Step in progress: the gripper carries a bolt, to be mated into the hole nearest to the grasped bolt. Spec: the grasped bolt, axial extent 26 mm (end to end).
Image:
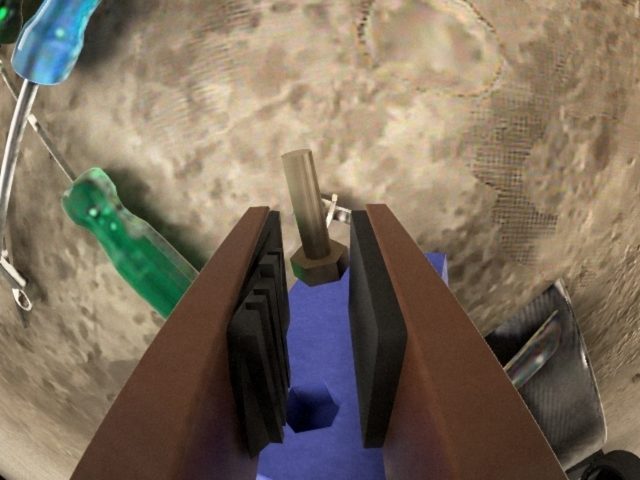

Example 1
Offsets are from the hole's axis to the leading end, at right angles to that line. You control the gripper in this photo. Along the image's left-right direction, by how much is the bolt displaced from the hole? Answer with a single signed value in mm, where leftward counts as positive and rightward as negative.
-15.8 mm
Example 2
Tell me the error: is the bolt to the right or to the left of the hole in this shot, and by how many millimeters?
To the right, 15.8 millimeters
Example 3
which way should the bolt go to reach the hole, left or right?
left
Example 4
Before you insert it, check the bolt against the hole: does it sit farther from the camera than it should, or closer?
Farther
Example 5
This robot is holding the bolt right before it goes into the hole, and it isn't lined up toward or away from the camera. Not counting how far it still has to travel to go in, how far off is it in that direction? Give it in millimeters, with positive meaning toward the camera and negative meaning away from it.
-5.3 mm
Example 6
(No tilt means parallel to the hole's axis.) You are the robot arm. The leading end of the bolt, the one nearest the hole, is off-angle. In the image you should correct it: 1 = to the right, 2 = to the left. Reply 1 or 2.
1
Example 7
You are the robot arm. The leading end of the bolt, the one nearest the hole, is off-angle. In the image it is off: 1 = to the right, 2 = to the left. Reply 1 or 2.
2
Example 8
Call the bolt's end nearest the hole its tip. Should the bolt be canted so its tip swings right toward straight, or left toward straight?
Right
